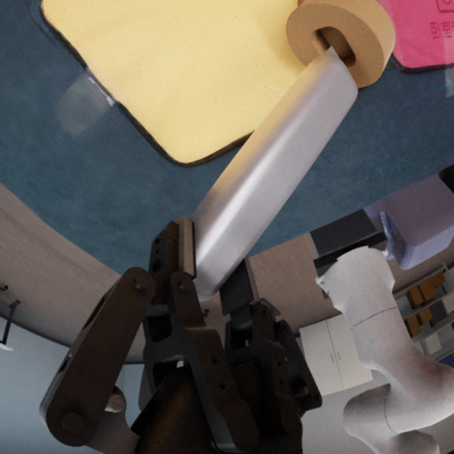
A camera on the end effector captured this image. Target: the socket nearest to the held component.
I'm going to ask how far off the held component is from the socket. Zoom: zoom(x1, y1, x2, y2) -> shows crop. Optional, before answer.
zoom(214, 0, 454, 240)
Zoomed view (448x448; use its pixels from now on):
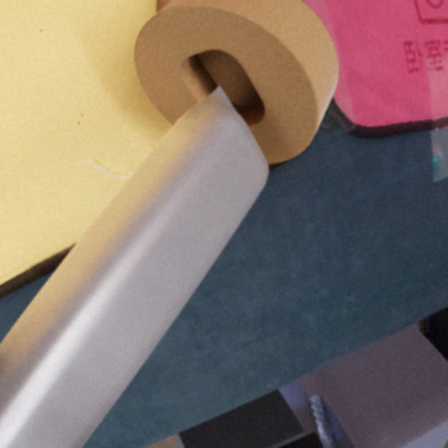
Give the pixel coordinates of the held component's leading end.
(243, 123)
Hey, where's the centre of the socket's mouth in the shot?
(222, 90)
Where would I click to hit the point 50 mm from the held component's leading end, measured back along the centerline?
(181, 206)
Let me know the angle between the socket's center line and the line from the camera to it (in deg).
40.8°
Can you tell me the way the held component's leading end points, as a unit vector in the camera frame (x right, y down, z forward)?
[0.59, -0.80, -0.10]
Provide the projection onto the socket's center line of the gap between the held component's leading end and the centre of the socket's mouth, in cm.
1.69 cm
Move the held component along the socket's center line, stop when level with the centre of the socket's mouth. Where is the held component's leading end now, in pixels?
(257, 101)
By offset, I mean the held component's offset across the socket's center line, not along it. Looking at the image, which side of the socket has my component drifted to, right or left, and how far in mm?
Right, 13.9 mm
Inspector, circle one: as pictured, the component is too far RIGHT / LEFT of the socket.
Right
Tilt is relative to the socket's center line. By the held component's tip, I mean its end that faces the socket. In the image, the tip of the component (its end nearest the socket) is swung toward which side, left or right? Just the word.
right
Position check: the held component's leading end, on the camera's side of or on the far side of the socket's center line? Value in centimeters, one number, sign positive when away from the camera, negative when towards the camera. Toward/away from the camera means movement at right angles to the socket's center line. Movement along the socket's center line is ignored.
-0.64
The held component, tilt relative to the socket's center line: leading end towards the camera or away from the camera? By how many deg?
towards, 3.0°
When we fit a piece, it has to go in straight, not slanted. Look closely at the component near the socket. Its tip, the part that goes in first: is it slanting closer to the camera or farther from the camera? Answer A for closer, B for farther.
A
